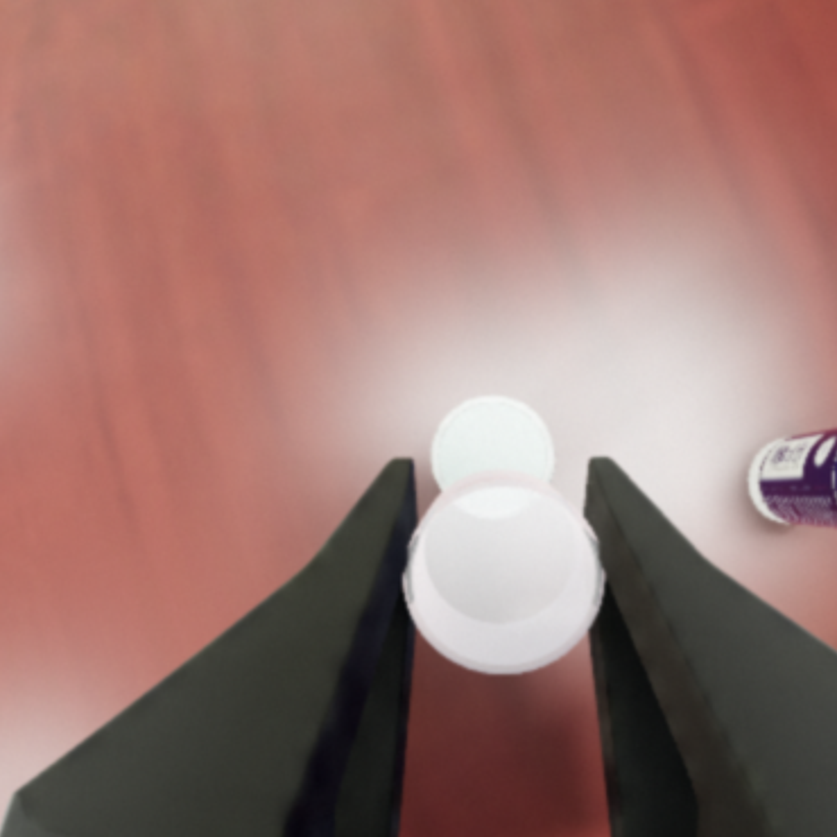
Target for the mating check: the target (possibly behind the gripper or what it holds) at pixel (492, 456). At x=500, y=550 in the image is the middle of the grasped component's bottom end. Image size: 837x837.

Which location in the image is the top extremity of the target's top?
x=492, y=394

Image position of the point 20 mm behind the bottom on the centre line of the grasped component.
x=503, y=573

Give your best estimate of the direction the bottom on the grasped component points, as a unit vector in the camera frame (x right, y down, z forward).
[0.00, 0.15, 0.99]

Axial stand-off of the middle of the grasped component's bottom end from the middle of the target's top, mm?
Hard to tell from nearly end-on: roughly 21 to 38 mm. A look from the side would settle it.

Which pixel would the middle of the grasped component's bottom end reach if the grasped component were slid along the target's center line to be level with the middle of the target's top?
x=501, y=540

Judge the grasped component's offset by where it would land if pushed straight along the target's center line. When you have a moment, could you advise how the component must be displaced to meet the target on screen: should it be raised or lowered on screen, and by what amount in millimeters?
Raised, 15.3 mm

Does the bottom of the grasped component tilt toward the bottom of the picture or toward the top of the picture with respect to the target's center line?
up

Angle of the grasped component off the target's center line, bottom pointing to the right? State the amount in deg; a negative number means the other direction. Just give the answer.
-2

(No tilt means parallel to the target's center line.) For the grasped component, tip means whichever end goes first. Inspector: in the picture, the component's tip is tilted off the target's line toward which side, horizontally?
Left
